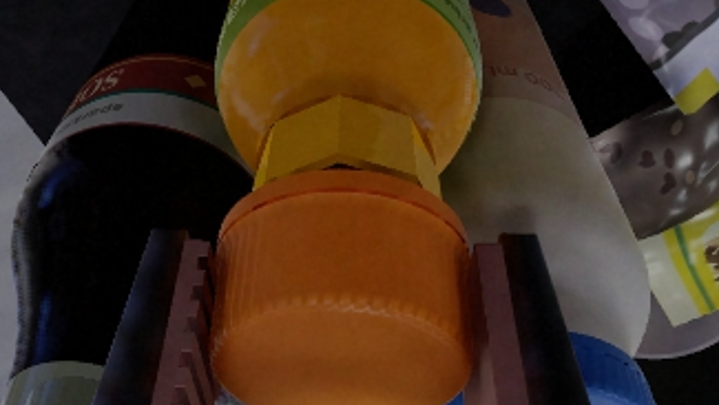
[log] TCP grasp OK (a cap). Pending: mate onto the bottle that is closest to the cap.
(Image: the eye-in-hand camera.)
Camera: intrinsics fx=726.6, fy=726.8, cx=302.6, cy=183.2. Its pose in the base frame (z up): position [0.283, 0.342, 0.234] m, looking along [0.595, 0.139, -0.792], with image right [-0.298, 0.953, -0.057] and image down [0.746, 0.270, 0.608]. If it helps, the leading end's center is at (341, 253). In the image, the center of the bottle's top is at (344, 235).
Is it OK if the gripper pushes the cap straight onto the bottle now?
Not yet. Swing the cap's rear end 10° nearer to the camera, pivoting on its leading end. Then slide it straight on.

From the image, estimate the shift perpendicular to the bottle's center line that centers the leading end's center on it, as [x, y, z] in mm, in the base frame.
[-0.2, 0.2, 0.0]

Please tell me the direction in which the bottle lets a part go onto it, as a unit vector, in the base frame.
[0.00, 0.00, -1.00]

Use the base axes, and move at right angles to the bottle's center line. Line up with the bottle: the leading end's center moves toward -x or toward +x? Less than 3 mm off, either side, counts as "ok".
ok
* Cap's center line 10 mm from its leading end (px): (340, 321)
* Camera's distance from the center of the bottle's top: 9.7 cm
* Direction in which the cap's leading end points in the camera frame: [0.05, -0.74, 0.67]
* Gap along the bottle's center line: 3 mm
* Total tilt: 10°
